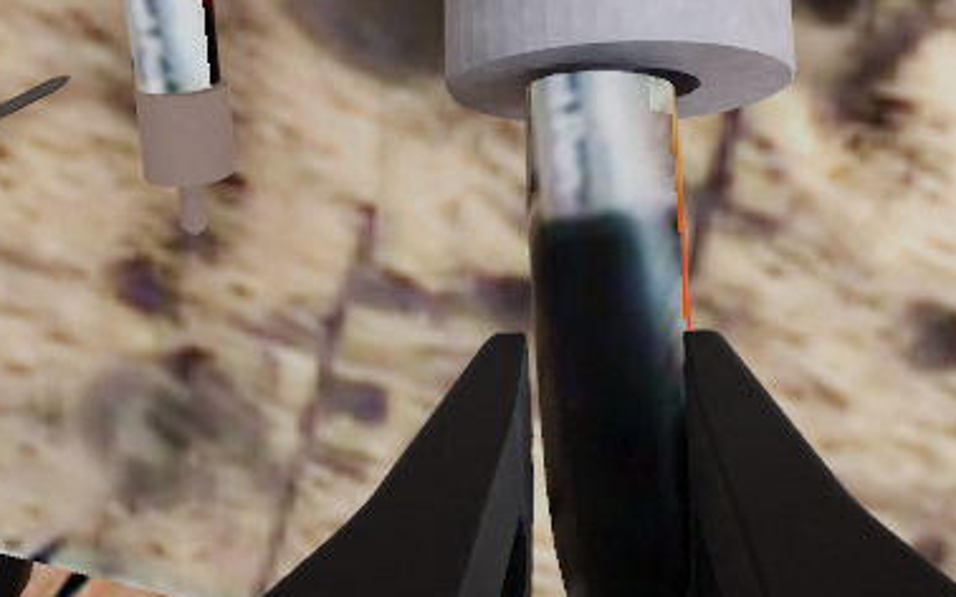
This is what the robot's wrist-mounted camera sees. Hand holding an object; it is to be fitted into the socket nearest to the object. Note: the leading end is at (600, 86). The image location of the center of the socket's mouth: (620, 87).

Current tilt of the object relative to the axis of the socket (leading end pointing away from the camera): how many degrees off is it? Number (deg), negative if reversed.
-1

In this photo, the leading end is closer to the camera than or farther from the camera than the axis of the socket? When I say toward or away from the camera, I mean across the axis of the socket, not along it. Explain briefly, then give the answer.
Leading end at (600, 86), socket at (620, 87)
Gap along the axis ≈ 1.0 mm
Pushed straight in, it lands at (599, 75)
Its miss has a component of 13.0 px closer to the camera
Scale that way ≈ 2.67 px/mm
Offset = 13.0 / 2.67 = 4.9 mm
Answer: closer

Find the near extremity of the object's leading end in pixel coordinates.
(598, 68)

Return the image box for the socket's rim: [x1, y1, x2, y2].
[540, 67, 699, 106]

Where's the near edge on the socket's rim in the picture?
(620, 67)

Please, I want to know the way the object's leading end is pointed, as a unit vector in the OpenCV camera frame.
[-0.03, -0.97, 0.25]

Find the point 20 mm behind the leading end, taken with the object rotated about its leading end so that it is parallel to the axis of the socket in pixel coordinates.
(610, 312)

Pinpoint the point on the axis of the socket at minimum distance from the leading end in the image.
(620, 98)
